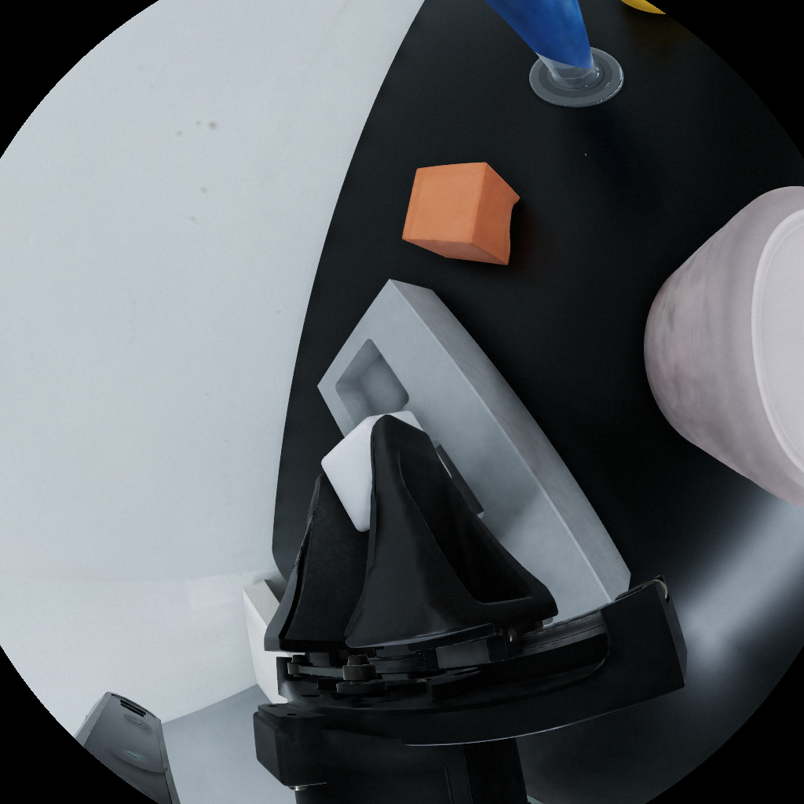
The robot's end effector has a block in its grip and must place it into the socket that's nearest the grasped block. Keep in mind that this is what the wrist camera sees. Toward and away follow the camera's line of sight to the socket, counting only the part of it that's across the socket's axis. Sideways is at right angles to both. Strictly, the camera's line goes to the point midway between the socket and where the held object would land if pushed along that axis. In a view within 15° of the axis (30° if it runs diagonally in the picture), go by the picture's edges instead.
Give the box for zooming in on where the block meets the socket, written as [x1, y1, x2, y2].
[250, 330, 590, 670]
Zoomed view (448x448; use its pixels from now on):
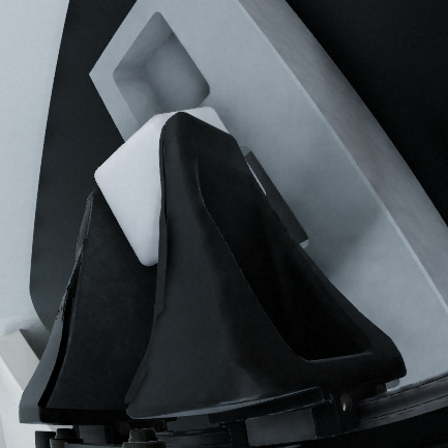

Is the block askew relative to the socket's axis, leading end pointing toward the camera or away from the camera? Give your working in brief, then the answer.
If it were straight, the block would be seen about 44° from end-on
It's seen about 37° from end-on
Its tail end leans 44 - 37 = 7° toward the camera, so its leading end points away from the camera
Final answer: Away

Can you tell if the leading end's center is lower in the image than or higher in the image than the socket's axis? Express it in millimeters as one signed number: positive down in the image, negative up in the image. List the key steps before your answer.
Leading end at (205, 176), socket at (240, 218)
Gap along the axis ≈ 7.5 mm
Pushed straight in, it lands at (220, 170)
Its miss has a component of 52.4 px up in the image
Scale that way ≈ 3.06 px/mm
Offset = 52.4 / 3.06 = 17.1 mm
Final answer: -17.1

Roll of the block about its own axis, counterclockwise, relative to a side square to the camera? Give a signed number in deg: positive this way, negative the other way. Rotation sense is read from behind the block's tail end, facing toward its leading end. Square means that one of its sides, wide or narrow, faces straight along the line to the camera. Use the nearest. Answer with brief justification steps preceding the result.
Across its leading end, its midline runs from (180, 133) to (232, 219)
Square to the camera, that would run from (187, 128) to (224, 223)
So it's rolled about 12° counterclockwise
Final answer: 12

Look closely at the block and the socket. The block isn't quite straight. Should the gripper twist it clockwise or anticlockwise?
anticlockwise
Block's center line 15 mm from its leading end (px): (175, 187)
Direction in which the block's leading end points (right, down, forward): [0.58, -0.06, 0.81]
